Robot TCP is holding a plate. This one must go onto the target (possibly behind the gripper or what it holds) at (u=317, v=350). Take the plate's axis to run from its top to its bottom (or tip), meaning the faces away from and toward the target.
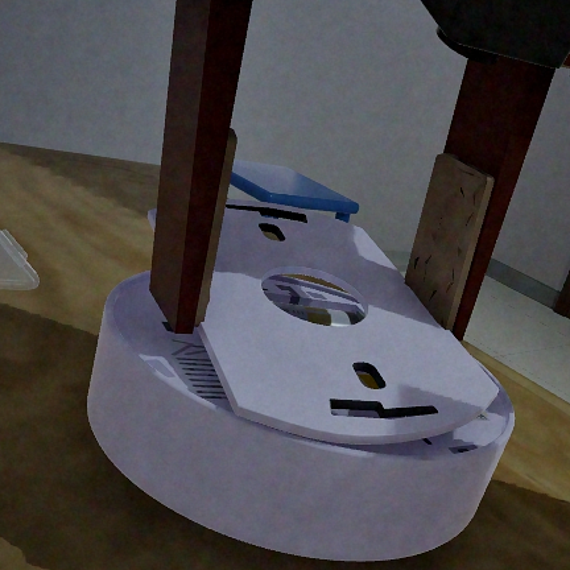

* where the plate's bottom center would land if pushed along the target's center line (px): (298, 347)
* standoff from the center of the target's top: 11.1 mm
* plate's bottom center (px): (311, 303)
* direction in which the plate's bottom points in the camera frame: [-0.31, 0.84, 0.44]
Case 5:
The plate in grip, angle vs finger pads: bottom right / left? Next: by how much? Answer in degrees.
Can't tell exactly from this view: probably between 10° left and 23° right. A closer look or another angle would help.
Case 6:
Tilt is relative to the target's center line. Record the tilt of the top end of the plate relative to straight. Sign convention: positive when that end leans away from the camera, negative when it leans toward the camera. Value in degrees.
-11°
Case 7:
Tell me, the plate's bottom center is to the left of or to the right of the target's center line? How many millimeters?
left, 4.6 mm
